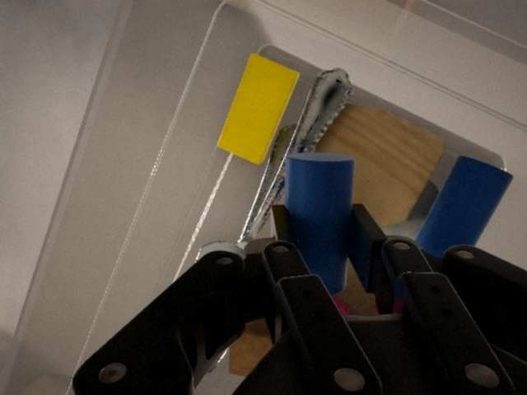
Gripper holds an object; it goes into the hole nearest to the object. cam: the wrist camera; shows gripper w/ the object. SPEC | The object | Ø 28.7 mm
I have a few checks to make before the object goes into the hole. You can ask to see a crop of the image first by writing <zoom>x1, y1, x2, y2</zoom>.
<zoom>190, 100, 460, 370</zoom>
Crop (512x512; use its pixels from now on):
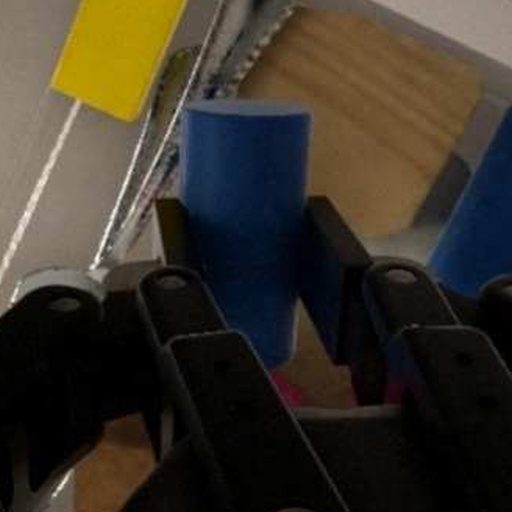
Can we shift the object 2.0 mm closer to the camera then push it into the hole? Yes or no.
Yes. It's already straight, so go ahead.
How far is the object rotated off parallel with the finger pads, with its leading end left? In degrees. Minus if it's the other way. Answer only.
1
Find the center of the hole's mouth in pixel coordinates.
(230, 396)
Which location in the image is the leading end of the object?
(233, 346)
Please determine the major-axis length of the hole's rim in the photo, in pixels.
126 px
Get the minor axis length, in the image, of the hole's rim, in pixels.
62 px
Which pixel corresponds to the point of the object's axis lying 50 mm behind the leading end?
(244, 140)
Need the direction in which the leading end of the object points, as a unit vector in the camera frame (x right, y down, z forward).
[-0.02, 0.97, 0.24]
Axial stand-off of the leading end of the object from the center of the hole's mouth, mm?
11.9 mm
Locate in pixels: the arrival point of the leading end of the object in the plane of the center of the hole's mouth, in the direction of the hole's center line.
(230, 392)
